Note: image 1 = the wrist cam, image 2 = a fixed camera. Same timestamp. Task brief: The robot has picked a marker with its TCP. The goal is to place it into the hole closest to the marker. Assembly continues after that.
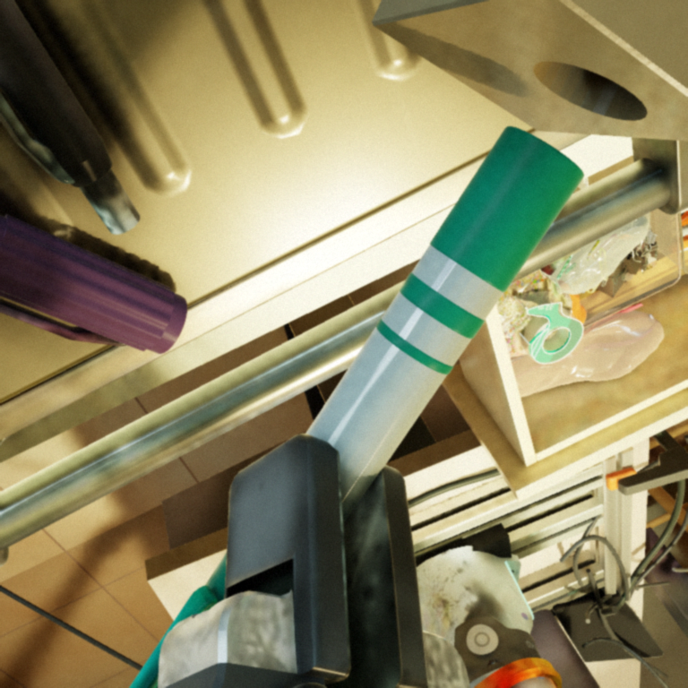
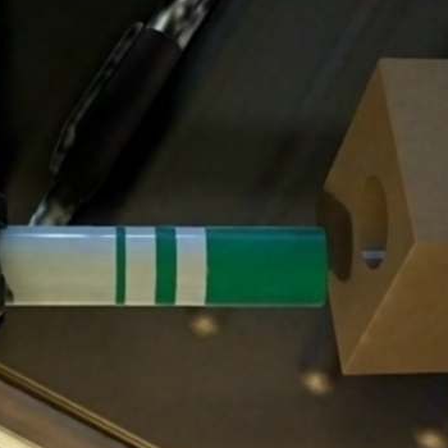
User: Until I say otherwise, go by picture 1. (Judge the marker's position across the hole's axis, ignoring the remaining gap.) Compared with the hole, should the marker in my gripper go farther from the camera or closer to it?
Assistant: It should go closer to the camera.
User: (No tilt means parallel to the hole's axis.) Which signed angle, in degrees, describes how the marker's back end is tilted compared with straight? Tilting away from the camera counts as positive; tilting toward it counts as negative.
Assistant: +3°
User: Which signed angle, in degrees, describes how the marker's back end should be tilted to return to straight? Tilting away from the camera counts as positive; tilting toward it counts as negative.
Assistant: -3°
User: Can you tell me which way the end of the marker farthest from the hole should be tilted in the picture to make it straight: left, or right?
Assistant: Right
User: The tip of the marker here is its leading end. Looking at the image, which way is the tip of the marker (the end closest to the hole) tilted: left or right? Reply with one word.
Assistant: right
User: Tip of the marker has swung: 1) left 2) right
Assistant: 2
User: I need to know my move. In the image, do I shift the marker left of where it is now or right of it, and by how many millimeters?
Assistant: Right of it, 2 mm
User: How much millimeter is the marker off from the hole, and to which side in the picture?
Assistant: 2 mm to the left
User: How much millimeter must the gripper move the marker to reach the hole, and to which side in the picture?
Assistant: 2 mm to the right
